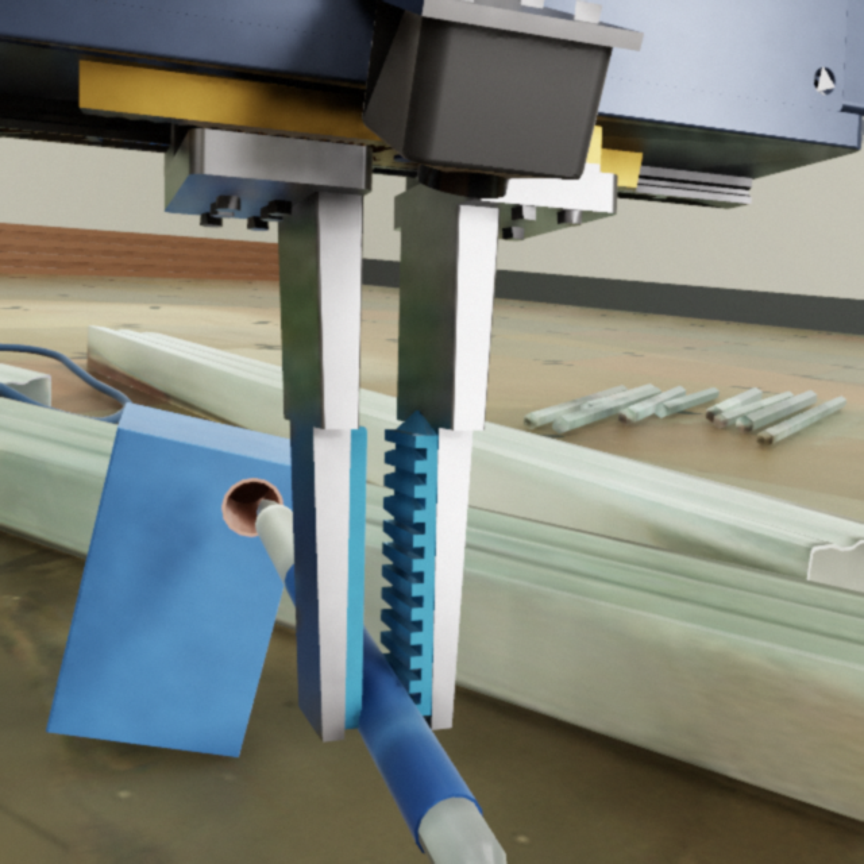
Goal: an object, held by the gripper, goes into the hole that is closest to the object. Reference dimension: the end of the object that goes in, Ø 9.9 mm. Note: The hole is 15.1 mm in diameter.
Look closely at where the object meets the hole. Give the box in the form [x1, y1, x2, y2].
[170, 410, 340, 580]
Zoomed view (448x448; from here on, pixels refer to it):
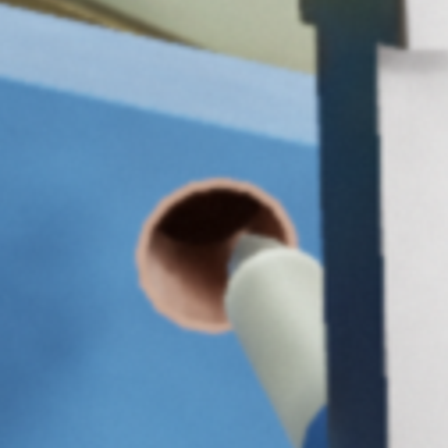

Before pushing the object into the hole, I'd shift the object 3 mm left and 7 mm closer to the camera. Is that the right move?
Not yet. That move goes the wrong way. Tilt the object's back end 5° left and 5° closer to the camera, pivoting on its leading end. Shift the object 3 mm left and 7 mm farther from the camera. Then push it straight in.
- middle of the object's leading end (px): [244, 239]
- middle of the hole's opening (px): [218, 255]
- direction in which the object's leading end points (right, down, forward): [-0.34, -0.26, 0.90]
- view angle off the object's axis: 22°
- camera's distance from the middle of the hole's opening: 28.1 cm
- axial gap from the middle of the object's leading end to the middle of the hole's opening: 20 mm
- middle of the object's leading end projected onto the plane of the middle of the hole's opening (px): [231, 192]
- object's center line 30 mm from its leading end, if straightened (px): [268, 327]
